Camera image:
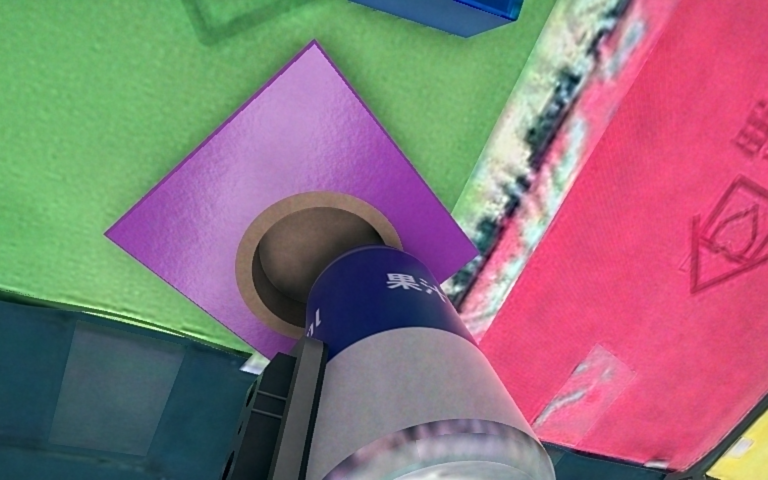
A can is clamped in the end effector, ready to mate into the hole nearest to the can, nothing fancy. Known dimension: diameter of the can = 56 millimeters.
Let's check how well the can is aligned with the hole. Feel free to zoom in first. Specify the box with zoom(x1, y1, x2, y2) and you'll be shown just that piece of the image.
zoom(180, 70, 590, 480)
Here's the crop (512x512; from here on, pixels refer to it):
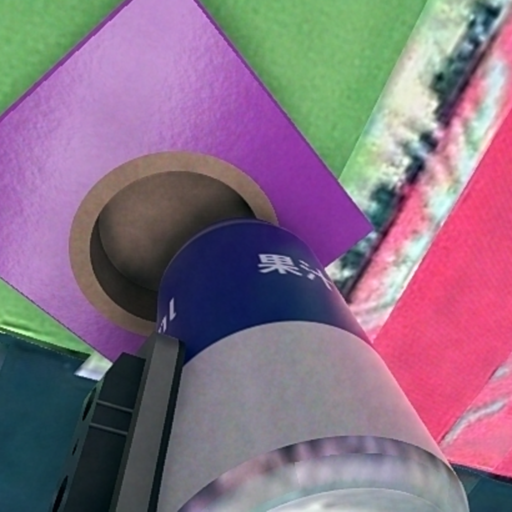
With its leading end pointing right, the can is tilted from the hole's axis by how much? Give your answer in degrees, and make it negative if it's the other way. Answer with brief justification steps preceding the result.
Leading end at (238, 280)
50 mm back along its center line: (264, 377)
If it were straight, that would be at (264, 378)
The difference has a component of 0.9 px right
At about 3.87 px/mm, that's 0.9 / 3.87 = 0.2 mm
Its rear end leans asin(0.2 / 50) = 0° that way
Final answer: 0
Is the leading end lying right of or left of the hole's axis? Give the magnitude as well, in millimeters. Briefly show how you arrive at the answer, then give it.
Leading end at (238, 280), hole at (178, 252)
Gap along the axis ≈ 2.3 mm
Pushed straight in, it lands at (237, 277)
Its miss has a component of 54.6 px right
Scale that way ≈ 2.85 px/mm
Offset = 54.6 / 2.85 = 19.2 mm
Final answer: right, 19.2 mm
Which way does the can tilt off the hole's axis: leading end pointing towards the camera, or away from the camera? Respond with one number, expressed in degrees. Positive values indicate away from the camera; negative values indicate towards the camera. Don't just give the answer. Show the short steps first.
If it were straight, the can would be seen about 31° from end-on
It's seen about 31° from end-on
Its rear end leans 31 - 31 = 0°
Final answer: 0
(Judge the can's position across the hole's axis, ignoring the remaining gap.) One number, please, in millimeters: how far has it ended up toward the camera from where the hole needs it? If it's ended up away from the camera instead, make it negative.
-13.7 mm
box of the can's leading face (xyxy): [169, 217, 305, 337]
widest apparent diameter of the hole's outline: 173 px
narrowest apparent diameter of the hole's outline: 153 px
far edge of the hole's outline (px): (191, 322)
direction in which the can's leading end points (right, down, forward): [-0.17, -0.36, 0.92]
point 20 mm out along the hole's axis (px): (179, 282)
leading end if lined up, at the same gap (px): (179, 255)
